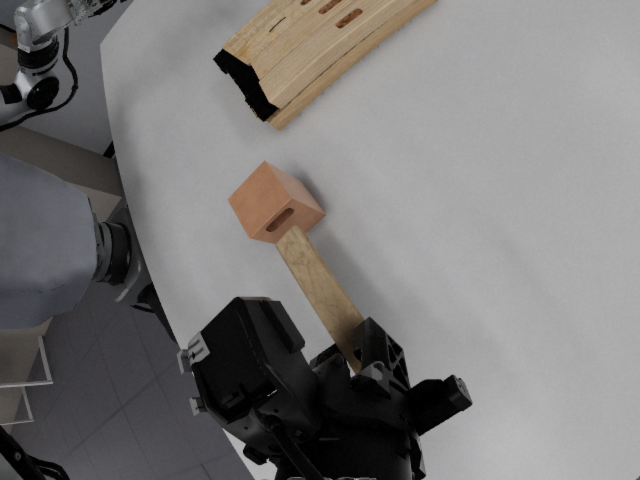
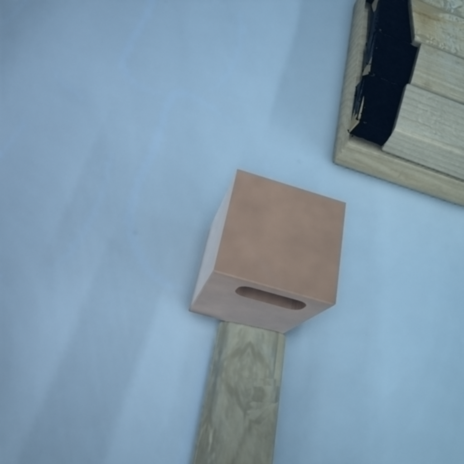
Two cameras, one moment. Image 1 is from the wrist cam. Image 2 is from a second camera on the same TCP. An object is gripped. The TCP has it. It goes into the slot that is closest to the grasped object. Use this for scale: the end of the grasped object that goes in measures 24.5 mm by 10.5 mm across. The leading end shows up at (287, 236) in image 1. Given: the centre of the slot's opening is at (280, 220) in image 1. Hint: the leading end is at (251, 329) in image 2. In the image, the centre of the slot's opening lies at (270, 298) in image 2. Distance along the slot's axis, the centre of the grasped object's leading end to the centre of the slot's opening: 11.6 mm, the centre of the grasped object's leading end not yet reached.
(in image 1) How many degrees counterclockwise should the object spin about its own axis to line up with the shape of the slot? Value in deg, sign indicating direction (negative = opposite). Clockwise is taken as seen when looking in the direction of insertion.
-6
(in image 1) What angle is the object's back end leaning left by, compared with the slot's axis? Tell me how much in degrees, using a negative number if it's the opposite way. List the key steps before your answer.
Leading end at (287, 236)
50 mm back along its center line: (322, 290)
If it were straight, that would be at (324, 291)
The difference has a component of 1.0 px left
At about 1.48 px/mm, that's 1.0 / 1.48 = 0.7 mm
Its back end leans asin(0.7 / 50) = 1° that way, so its leading end points right
Answer: +1
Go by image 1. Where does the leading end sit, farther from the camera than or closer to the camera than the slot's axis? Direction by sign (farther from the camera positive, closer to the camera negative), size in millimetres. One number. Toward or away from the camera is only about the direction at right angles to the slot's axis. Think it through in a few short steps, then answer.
Image 1: leading end at (287, 236), slot at (280, 220)
Image 2: leading end at (251, 329), slot at (270, 298)
Let g be the gap along the axis, d the offset away from image 1's camera, and s the offset to the right in image 1
s ≈ -1.9 mm
In image 1 it looks 12.8 mm out along the axis: 0.87 g + 0.49 d = 12.8
In image 2 it looks -4.6 mm across the axis (right is positive): -0.58 d + 0.81 s = -4.6
Solving: g = 11.7 mm, d = 5.3 mm
Answer: +5.3
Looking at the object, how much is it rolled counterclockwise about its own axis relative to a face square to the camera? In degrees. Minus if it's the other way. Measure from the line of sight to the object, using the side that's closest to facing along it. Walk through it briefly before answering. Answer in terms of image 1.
Across its leading end, its midline runs from (277, 247) to (298, 224)
Square to the camera, that would run from (273, 245) to (301, 227)
So it's rolled about 27° counterclockwise
Answer: +27
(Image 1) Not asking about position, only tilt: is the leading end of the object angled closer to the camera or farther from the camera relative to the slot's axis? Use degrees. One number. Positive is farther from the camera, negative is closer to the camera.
+5
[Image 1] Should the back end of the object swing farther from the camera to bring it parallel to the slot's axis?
Yes
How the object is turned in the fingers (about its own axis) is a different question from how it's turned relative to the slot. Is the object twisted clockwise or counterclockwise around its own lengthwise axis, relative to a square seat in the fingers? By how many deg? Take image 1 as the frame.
6° counterclockwise
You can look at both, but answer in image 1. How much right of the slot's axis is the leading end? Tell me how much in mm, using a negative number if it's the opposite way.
-1.9
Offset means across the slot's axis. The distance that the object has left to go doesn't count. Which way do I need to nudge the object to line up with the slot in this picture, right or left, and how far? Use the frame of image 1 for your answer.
Right, 1.9 mm
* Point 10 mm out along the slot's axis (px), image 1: (286, 230)
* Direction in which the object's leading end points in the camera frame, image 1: [-0.51, -0.73, 0.45]
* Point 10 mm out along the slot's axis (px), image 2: (265, 325)
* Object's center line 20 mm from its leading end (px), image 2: (243, 387)
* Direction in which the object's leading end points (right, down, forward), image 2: [0.17, -0.85, 0.50]
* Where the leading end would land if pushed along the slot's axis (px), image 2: (257, 299)
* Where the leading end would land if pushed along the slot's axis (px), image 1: (279, 224)
